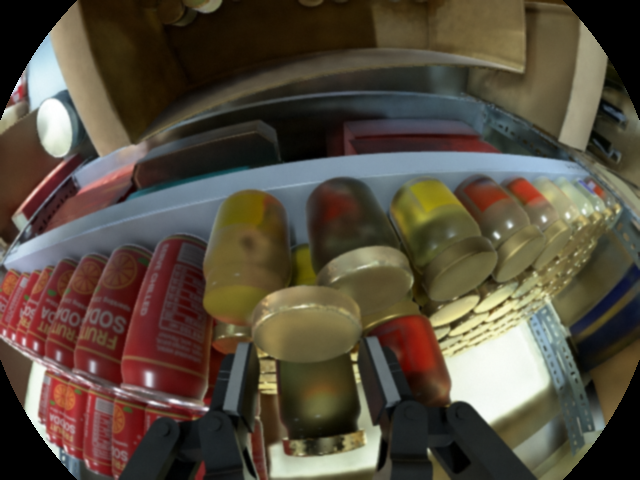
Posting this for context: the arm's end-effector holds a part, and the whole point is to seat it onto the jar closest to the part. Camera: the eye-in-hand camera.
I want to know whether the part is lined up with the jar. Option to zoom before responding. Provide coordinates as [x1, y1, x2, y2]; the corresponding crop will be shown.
[150, 170, 460, 480]
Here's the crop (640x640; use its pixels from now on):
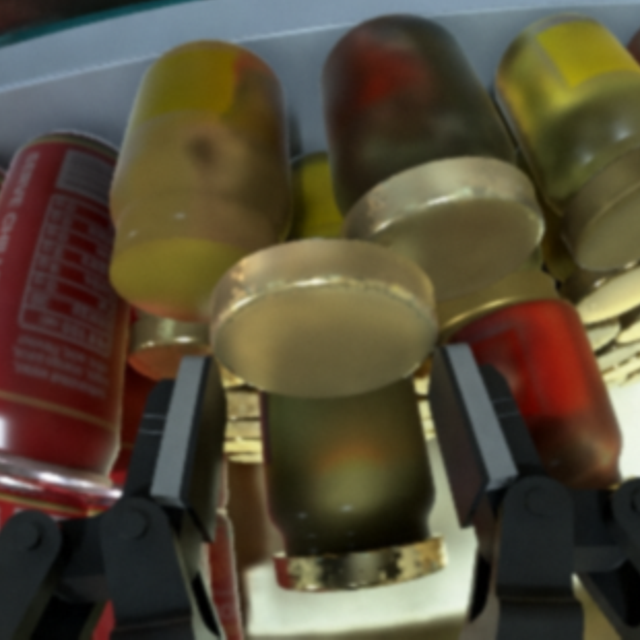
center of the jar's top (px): (195,287)
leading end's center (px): (323,313)
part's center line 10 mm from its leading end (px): (325,350)
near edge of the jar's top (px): (184,238)
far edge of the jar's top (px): (204,323)
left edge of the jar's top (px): (111,284)
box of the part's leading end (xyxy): [210, 236, 434, 366]
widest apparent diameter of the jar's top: 174 px
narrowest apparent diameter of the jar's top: 84 px
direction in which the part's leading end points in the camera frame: [-0.08, -0.57, 0.81]
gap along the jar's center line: 10.3 mm
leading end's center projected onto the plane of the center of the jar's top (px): (318,274)
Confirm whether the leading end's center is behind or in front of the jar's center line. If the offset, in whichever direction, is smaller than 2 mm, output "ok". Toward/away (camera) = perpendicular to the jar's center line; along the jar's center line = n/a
in front
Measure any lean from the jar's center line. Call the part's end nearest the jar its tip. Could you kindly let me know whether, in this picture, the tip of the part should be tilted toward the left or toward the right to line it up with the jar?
The tip should be tilted toward the left.
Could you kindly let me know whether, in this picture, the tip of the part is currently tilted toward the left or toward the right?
The tip is tilted toward the right.
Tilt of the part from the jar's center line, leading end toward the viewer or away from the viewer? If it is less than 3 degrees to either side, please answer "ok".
away
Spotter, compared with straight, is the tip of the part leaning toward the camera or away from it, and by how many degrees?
Away from the camera, 10°
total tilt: 10 degrees
